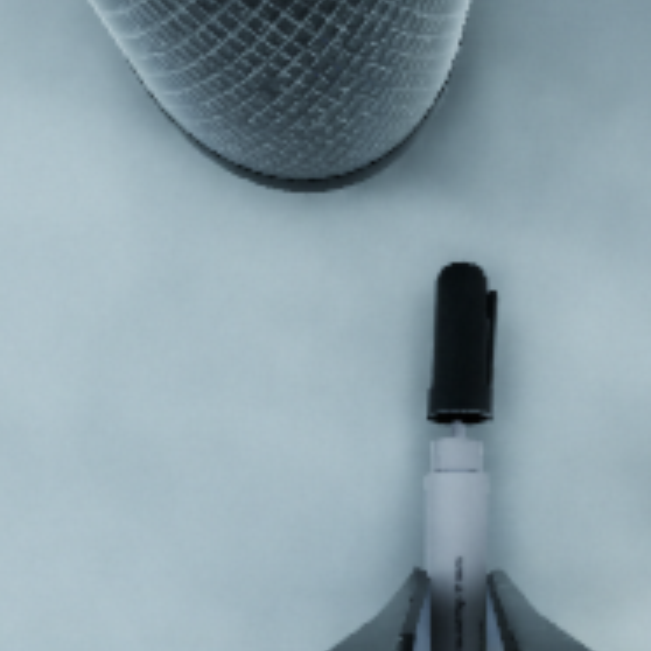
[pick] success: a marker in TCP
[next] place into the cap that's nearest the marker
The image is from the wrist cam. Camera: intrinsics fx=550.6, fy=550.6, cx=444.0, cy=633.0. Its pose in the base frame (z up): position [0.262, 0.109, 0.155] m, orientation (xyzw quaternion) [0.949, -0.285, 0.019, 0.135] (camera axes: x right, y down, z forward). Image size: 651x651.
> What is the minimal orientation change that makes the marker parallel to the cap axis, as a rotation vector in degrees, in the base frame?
[0, 0, -1]
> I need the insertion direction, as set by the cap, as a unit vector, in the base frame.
[0.55, 0.83, -0.11]
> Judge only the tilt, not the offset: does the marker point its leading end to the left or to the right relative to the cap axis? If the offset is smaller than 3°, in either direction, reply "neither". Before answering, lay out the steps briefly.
Leading end at [458, 421]
50 mm back along its center line: [458, 622]
If it were straight, that would be at [455, 622]
The difference has a component of 2.4 px to the right
At about 3.85 px/mm, that's 2.4 / 3.85 = 0.6 mm
Its rear end leans asin(0.6 / 50) = 1° that way, so its leading end points to the left
Answer: neither
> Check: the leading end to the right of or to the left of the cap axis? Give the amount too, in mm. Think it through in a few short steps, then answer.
Leading end at [458, 421], cap at [460, 418]
Gap along the axis ≈ 0.7 mm
Pushed straight in, it lands at [458, 418]
Its miss has a component of 2.1 px to the left
Scale that way ≈ 4.06 px/mm
Offset = 2.1 / 4.06 = 0.5 mm
Answer: 0.5 mm left
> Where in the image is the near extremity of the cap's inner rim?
[460, 411]
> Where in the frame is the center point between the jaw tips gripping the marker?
[456, 566]
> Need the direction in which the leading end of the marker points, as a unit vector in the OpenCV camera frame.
[0.00, -0.99, -0.14]
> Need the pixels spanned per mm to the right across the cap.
4.1
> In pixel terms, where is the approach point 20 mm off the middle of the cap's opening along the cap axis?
[459, 501]
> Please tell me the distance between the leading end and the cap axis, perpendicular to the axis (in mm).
0.5
